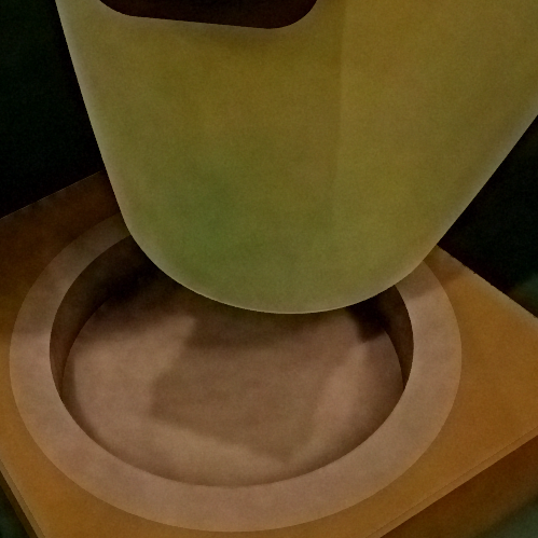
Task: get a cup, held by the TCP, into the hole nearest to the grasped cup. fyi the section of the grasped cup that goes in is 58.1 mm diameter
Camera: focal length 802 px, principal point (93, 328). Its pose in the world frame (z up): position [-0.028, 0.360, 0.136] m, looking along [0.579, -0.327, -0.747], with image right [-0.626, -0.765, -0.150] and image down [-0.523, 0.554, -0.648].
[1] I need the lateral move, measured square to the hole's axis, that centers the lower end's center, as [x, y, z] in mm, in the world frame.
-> [-9.6, 22.3, 0.0]
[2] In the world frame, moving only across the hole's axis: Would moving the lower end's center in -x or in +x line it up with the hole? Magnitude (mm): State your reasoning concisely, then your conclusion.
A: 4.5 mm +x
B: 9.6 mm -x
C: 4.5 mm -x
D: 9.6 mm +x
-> Move right ≈ -8.5 mm, along [-0.72, -0.69, 0.00]
Move away from the camera ≈ -22.8 mm, along [0.69, -0.72, 0.00]
x: -8.5 × -0.72 + -22.8 × 0.69 = -9.6 mm
Answer: B
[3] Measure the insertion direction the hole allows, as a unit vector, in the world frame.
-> [0.00, 0.00, -1.00]
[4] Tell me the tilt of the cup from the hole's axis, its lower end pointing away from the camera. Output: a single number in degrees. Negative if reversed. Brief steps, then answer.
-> If it were straight, the cup would be seen about 49° from end-on
It's seen about 47° from end-on
Its rear end leans 49 - 47 = 2° toward the camera, so its lower end points away from the camera
Answer: 2
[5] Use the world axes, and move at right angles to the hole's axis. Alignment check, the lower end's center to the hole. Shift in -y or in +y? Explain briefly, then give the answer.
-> Move right ≈ -8.5 mm, along [-0.72, -0.69, 0.00]
Move away from the camera ≈ -22.8 mm, along [0.69, -0.72, 0.00]
y: -8.5 × -0.69 + -22.8 × -0.72 = 22.3 mm
Answer: +y
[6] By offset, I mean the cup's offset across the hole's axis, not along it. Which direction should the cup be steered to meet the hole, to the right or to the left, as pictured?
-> It should be steered to the left.
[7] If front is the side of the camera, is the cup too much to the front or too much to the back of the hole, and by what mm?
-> Too much to the back, 22.8 mm.
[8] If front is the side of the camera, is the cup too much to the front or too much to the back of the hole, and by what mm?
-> Too much to the back, 22.8 mm.
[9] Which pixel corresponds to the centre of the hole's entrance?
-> (224, 329)
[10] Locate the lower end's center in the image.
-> (274, 200)
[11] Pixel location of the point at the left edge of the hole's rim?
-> (51, 330)
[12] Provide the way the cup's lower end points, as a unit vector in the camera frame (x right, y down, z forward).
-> [0.05, 0.61, 0.79]
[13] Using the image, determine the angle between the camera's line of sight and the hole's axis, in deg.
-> 40°
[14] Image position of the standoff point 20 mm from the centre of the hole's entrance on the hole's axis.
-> (220, 240)
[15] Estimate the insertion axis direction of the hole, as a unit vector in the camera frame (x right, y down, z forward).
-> [0.15, 0.65, 0.75]
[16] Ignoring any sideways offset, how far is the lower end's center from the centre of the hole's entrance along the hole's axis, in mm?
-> 7.7 mm
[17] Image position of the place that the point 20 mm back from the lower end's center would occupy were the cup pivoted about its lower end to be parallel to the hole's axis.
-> (276, 102)
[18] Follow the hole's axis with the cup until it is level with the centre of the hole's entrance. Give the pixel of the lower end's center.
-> (273, 233)
